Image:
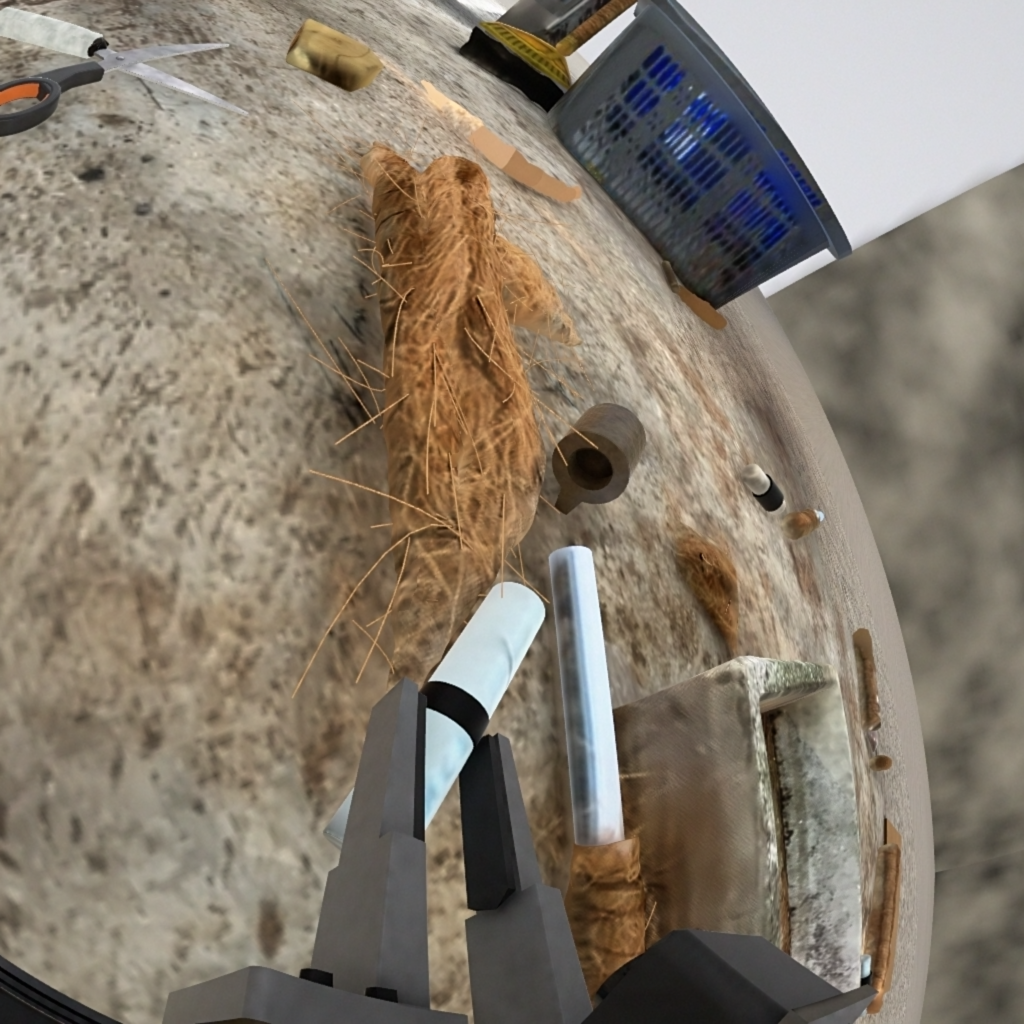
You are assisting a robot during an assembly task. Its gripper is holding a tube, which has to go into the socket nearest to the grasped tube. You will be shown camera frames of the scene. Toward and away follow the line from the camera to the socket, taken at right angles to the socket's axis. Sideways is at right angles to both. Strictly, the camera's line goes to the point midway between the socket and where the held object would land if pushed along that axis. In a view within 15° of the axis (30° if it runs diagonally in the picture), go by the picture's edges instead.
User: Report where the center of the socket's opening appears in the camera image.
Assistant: (589,469)

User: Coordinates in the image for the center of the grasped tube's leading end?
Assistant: (517,605)

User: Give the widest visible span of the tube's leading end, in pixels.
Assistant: 60

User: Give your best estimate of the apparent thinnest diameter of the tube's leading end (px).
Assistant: 40

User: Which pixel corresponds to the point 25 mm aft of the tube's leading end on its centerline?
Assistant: (483,661)

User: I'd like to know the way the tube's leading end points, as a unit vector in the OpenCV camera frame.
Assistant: [0.39, -0.51, 0.77]

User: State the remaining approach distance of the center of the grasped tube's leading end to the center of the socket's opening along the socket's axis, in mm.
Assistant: 86.5 mm

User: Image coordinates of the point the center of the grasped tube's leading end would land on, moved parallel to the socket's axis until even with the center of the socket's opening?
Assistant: (596,478)

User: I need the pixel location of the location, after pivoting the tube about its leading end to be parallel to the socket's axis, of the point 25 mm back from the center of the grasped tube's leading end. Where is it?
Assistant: (481,660)

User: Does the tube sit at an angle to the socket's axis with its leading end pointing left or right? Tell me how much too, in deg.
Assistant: 1° left

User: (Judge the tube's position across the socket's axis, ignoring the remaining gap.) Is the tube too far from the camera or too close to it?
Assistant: Too far from the camera, by 2.0 mm.

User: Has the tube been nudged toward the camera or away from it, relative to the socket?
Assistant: Away from it
